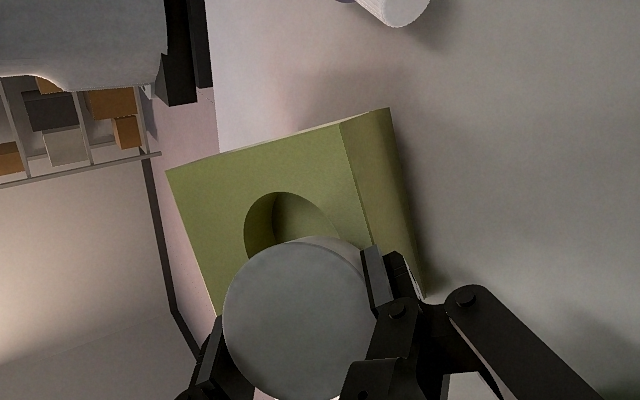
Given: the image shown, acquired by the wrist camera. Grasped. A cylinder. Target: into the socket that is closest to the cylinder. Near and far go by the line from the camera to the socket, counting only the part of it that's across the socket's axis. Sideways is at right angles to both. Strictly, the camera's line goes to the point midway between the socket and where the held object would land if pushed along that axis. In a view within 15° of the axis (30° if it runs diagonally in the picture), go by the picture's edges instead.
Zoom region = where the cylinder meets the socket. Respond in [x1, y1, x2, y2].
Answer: [180, 20, 560, 400]
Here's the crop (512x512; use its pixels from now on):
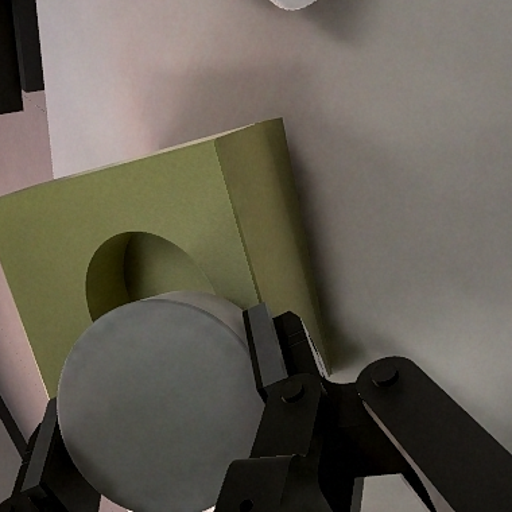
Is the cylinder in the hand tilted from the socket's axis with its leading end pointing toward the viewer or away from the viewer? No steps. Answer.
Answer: away
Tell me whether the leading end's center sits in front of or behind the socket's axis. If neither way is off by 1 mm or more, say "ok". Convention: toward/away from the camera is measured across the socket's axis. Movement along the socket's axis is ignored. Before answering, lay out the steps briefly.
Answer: Leading end at (189, 378), socket at (149, 310)
Gap along the axis ≈ 13.0 mm
Pushed straight in, it lands at (209, 359)
Its miss has a component of 16.9 px toward the viewer
Scale that way ≈ 2.29 px/mm
Offset = 16.9 / 2.29 = 7.4 mm
Answer: in front
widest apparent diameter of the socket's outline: 165 px
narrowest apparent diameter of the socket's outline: 121 px
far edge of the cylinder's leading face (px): (121, 429)
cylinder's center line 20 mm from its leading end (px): (173, 393)
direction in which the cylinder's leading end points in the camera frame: [0.21, 0.01, 0.98]
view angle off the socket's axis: 43°
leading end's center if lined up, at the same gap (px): (126, 326)
